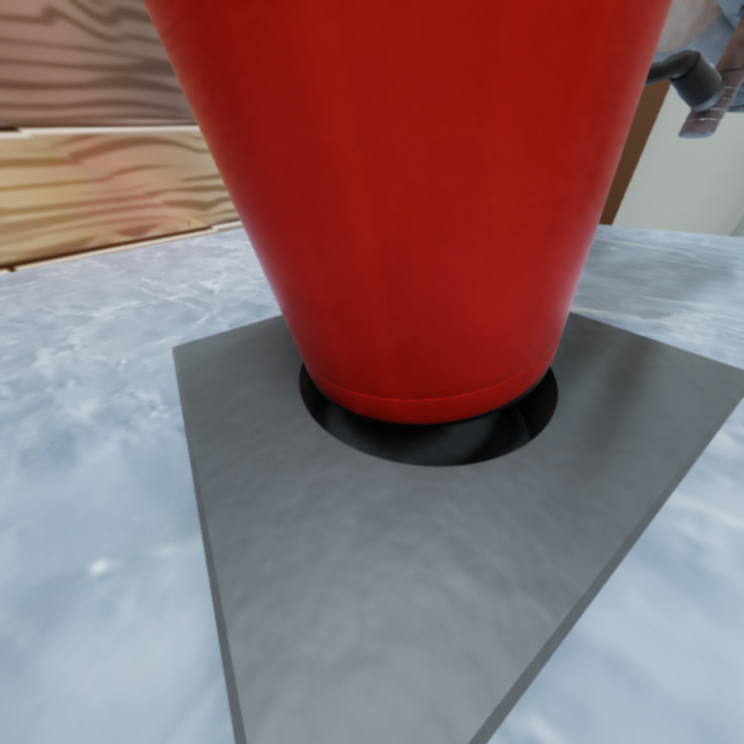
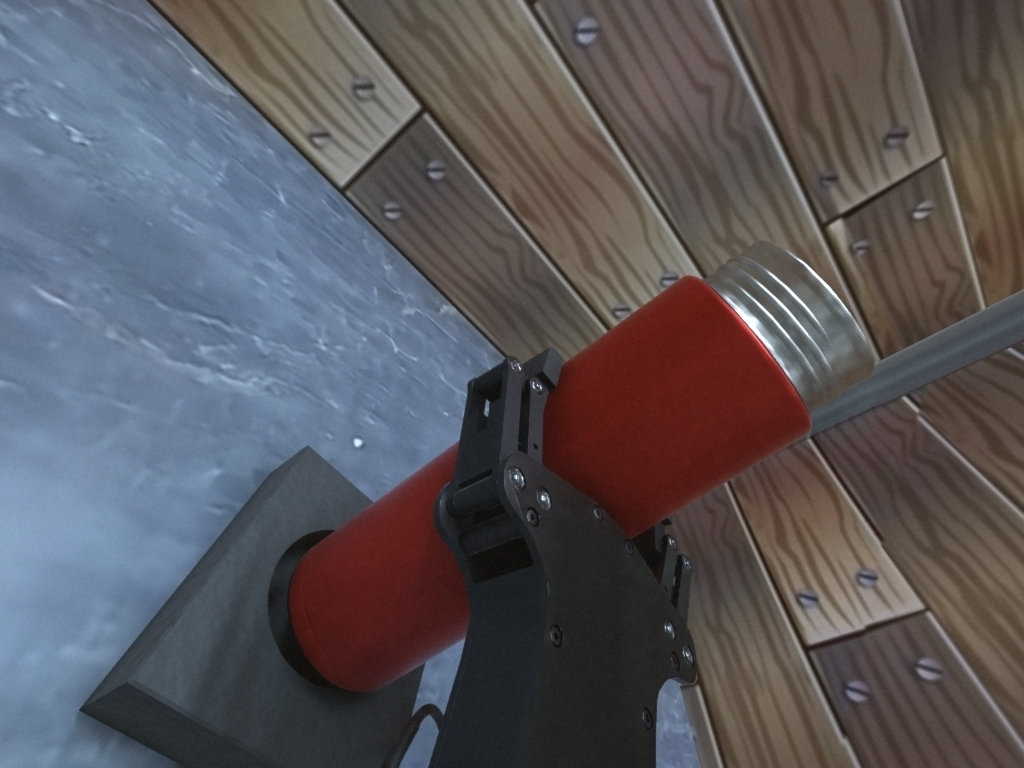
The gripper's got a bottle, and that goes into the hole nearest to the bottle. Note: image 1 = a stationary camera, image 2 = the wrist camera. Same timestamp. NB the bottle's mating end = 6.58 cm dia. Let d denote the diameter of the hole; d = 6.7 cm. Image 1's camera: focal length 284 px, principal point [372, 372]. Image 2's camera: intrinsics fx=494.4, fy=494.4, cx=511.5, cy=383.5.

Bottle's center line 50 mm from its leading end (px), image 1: [402, 93]

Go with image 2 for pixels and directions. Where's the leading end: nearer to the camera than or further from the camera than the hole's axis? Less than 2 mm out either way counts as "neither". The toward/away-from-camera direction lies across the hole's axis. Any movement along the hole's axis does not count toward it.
neither

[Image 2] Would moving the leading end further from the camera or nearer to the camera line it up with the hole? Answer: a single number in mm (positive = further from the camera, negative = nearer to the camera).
0
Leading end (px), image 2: [351, 612]
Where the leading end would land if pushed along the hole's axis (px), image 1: [419, 349]
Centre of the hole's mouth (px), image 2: [339, 602]
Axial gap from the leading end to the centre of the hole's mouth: 5 mm
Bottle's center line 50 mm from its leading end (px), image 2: [435, 555]
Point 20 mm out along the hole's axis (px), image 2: [369, 586]
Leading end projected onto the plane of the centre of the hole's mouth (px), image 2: [343, 616]
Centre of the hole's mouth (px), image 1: [420, 361]

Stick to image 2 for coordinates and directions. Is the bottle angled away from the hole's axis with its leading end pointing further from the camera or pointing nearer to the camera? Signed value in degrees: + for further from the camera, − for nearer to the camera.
-7

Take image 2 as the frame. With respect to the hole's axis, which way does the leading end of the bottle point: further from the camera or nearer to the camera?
Nearer
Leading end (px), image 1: [420, 335]
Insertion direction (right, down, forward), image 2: [-0.77, 0.51, 0.38]
